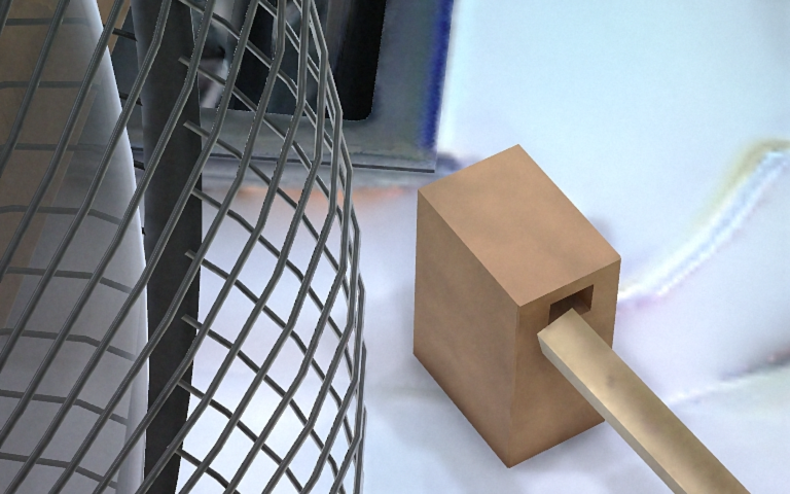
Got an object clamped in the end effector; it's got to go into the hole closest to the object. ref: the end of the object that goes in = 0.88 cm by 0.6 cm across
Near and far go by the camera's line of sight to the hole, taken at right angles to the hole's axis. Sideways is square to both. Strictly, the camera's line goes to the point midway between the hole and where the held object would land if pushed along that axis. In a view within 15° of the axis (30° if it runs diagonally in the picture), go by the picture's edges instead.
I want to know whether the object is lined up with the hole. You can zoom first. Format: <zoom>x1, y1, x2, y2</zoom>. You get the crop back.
<zoom>430, 240, 660, 470</zoom>
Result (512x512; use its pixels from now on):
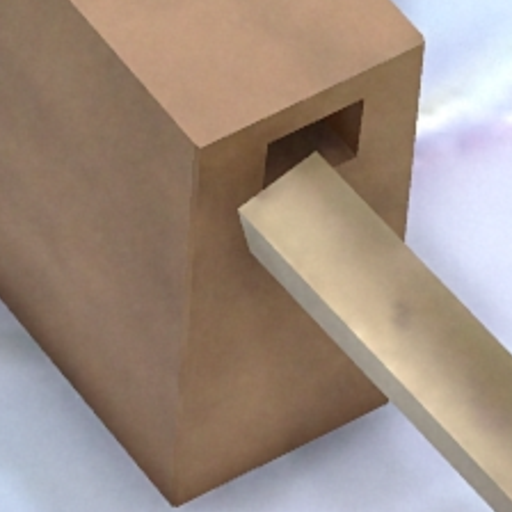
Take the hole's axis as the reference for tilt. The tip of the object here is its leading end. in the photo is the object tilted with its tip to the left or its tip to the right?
left
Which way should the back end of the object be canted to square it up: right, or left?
It should be canted left.
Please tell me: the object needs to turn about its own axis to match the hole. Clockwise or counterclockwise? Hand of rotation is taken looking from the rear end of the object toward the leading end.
clockwise
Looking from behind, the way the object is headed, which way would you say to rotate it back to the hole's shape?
Clockwise.
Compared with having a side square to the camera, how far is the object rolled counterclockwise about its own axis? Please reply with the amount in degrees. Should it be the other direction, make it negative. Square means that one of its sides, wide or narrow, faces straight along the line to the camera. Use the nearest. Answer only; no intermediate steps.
-15
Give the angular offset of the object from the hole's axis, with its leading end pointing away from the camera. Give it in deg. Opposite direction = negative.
3
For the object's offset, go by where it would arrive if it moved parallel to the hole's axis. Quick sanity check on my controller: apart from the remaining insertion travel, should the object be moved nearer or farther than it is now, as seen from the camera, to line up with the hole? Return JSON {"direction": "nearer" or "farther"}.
{"direction": "farther"}
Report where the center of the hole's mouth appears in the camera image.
(312, 150)
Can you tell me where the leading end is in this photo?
(281, 200)
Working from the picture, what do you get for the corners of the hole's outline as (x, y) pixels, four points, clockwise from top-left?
(265, 144), (364, 97), (359, 155), (260, 202)
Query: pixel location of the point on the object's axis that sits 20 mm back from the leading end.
(419, 343)
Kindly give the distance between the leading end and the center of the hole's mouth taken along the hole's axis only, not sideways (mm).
3.2
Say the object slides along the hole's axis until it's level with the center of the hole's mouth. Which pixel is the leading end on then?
(260, 175)
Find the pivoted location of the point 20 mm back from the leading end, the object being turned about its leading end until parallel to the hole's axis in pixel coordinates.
(416, 354)
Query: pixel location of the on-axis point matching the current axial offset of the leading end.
(334, 174)
